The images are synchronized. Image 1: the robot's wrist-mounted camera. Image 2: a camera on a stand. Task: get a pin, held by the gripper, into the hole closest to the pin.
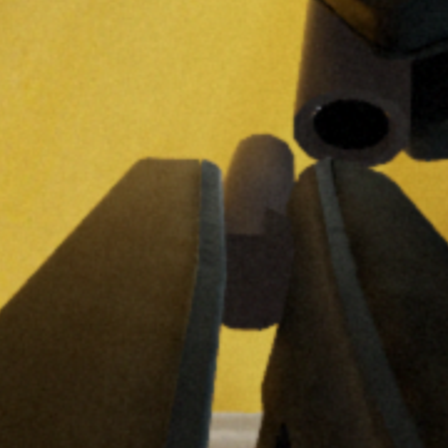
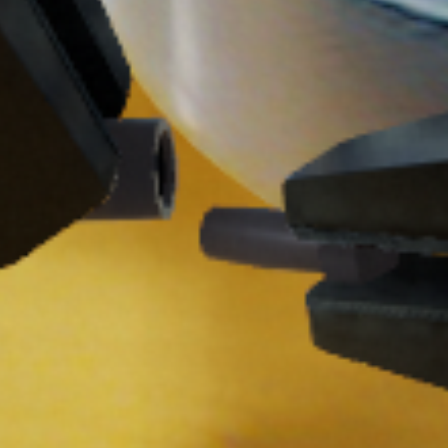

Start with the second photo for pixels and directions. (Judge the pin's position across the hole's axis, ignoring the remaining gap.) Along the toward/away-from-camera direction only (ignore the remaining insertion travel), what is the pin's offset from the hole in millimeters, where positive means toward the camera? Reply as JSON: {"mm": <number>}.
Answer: {"mm": -2.4}

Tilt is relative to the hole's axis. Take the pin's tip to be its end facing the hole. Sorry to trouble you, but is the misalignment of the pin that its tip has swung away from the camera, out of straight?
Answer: Yes

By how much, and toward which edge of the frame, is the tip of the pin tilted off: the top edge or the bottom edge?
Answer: 6° toward the top edge

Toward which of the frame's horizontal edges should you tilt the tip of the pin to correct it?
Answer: Toward the bottom edge

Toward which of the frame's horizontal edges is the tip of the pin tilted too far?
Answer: Toward the top edge

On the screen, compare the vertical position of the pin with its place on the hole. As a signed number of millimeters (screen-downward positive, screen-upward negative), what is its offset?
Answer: +5.4 mm

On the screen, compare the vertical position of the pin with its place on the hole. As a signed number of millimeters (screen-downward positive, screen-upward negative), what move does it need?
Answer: -5.4 mm

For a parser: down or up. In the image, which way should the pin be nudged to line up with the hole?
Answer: up
